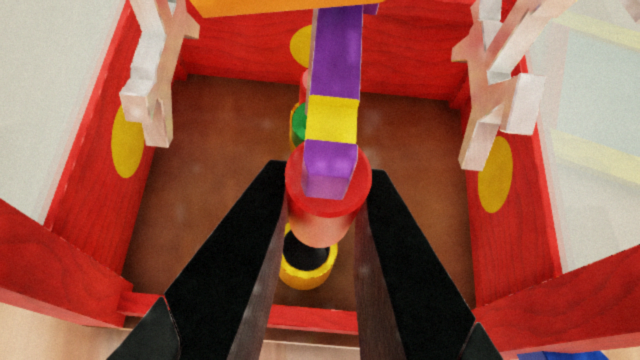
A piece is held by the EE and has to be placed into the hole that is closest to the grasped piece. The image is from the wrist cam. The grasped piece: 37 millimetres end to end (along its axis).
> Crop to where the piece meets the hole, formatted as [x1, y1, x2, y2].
[220, 140, 440, 360]
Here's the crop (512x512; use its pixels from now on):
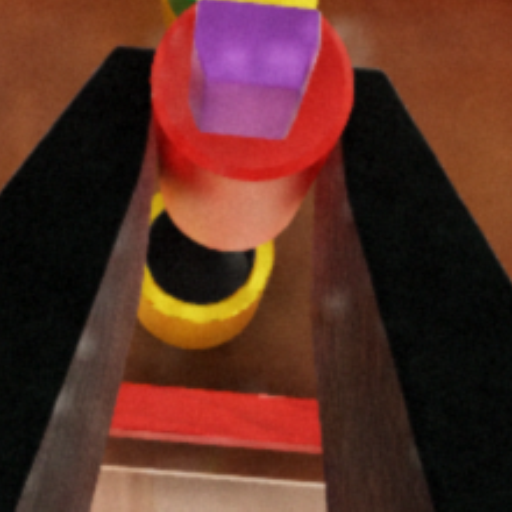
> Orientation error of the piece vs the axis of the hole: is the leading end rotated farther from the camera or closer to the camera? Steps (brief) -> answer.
If it were straight, the piece would be seen about 21° from end-on
It's seen about 13° from end-on
Its top leans 21 - 13 = 8° closer to the camera, so its leading end points farther from the camera
So: Farther
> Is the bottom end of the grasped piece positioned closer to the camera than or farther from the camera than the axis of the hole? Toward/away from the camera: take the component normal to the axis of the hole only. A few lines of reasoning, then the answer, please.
Leading end at [231, 181], hole at [200, 248]
Gap along the axis ≈ 38.7 mm
Pushed straight in, it lands at [210, 281]
Its miss has a component of 31.0 px closer to the camera
Scale that way ≈ 7.28 px/mm
Offset = 31.0 / 7.28 = 4.3 mm
So: Closer
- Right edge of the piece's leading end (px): [301, 193]
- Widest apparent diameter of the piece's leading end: 142 px
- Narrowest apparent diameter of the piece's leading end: 138 px
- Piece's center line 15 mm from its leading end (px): [239, 142]
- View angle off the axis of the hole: 17°
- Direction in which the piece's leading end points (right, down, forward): [-0.05, 0.30, 0.95]
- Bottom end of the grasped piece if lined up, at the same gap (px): [217, 138]
